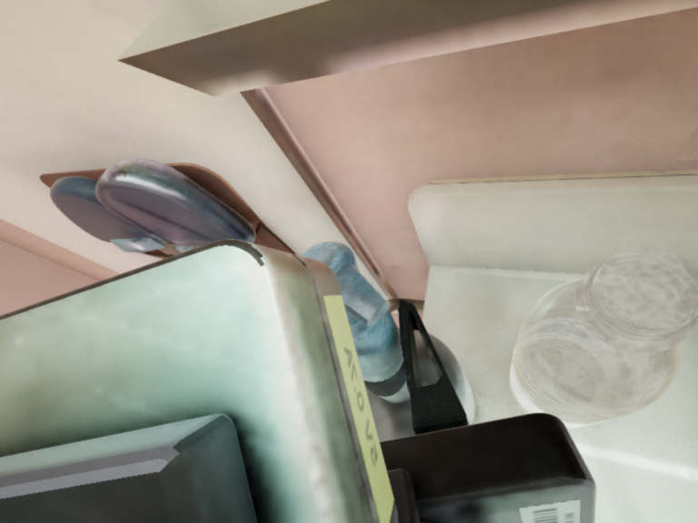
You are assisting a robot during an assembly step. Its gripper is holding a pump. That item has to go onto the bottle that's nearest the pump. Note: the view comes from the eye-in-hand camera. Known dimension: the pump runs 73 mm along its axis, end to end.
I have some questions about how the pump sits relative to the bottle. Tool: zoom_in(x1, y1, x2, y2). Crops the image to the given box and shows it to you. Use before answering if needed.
zoom_in(320, 300, 460, 440)
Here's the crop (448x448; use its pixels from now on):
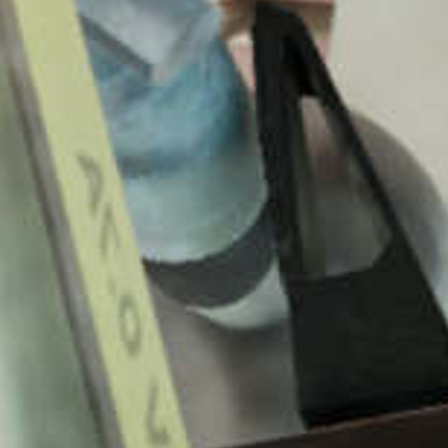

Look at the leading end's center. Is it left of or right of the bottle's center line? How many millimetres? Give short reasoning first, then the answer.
Leading end at x=181, y=170, bottle at x=205, y=231
Gap along the axis ≈ 12.9 mm
Pushed straight on, it lands at x=203, y=187
Its miss has a component of 0.3 px left
Scale that way ≈ 5.99 px/mm
Offset = 0.3 / 5.99 = 0.1 mm
So: left, 0.1 mm

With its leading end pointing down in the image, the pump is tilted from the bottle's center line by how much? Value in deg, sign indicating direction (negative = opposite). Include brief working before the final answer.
Leading end at x=181, y=170
30 mm back along its center line: x=118, y=70
If it were straight, that would be at x=117, y=121
The difference has a component of 52.7 px up in the image
At about 7.25 px/mm, that's 52.7 / 7.25 = 7.3 mm
Its tail end leans asin(7.3 / 30) = 14° that way, so its leading end points down in the image
So: 14

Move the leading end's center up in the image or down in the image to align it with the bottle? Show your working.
Leading end at x=181, y=170, bottle at x=205, y=231
Gap along the axis ≈ 12.9 mm
Pushed straight on, it lands at x=203, y=187
Its miss has a component of 44.1 px up in the image
Scale that way ≈ 6.27 px/mm
Offset = 44.1 / 6.27 = 7.0 mm
So: down
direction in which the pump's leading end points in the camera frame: [0.34, 0.64, 0.69]
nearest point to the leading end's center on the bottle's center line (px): x=183, y=216
